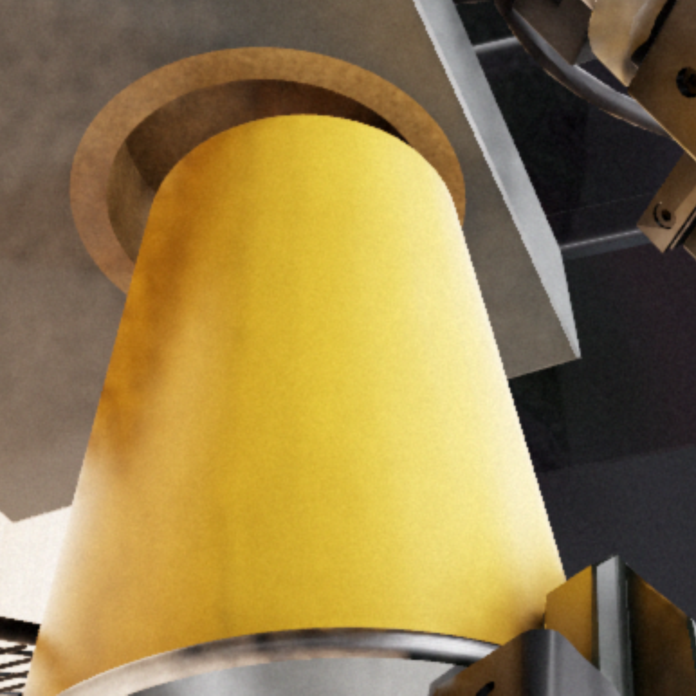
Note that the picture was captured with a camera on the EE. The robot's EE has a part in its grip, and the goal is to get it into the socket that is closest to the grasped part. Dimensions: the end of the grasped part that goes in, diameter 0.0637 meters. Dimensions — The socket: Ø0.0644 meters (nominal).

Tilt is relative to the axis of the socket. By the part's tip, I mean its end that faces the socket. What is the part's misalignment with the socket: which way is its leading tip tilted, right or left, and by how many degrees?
Left, 2 degrees

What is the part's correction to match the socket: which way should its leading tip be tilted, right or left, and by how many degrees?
Right, 2 degrees

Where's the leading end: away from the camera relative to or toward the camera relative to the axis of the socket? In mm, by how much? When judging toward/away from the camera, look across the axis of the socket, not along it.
toward, 3.4 mm

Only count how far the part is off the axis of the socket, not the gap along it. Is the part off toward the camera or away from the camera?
toward the camera
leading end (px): (304, 229)
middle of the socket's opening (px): (271, 210)
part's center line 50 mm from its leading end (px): (308, 432)
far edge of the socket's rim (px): (268, 321)
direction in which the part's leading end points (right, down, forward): [-0.10, -0.70, 0.71]
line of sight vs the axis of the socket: 42°
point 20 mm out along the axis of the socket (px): (267, 280)

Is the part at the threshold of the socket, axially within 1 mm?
no
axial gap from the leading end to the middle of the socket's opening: 8.8 mm
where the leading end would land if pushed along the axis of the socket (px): (305, 199)
